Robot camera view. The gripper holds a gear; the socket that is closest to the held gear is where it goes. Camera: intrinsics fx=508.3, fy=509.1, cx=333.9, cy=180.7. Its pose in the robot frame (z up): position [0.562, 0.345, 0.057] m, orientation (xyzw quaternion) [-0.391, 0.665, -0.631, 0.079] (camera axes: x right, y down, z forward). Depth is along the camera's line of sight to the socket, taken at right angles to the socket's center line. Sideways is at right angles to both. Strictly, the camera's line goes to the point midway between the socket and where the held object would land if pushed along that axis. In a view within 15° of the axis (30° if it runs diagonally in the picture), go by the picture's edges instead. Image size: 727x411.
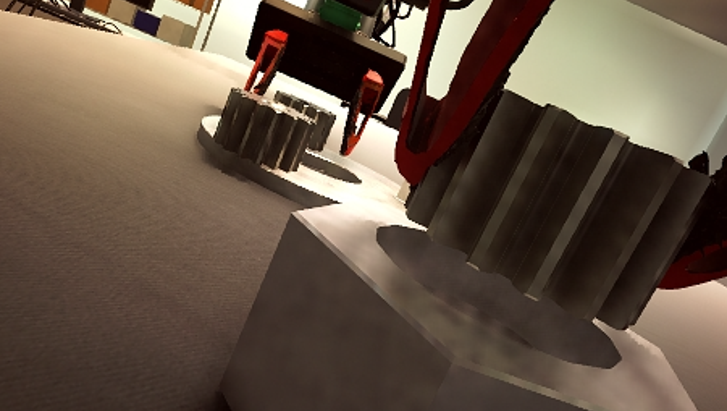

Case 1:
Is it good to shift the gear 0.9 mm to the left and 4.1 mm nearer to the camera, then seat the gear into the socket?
Yes. It's already straight, so go ahead.
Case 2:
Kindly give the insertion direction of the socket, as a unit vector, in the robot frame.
[0.00, 0.00, -1.00]
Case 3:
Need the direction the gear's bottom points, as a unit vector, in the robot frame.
[0.01, 0.01, -1.00]
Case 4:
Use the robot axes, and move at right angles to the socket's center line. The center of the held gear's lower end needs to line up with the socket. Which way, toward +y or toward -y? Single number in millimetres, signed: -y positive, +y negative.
-4.2
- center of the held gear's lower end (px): (509, 259)
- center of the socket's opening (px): (490, 284)
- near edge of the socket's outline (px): (472, 318)
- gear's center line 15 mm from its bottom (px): (549, 184)
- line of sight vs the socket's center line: 76°
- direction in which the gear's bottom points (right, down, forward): [-0.40, 0.90, 0.18]
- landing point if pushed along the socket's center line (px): (498, 282)
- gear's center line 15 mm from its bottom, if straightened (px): (549, 184)
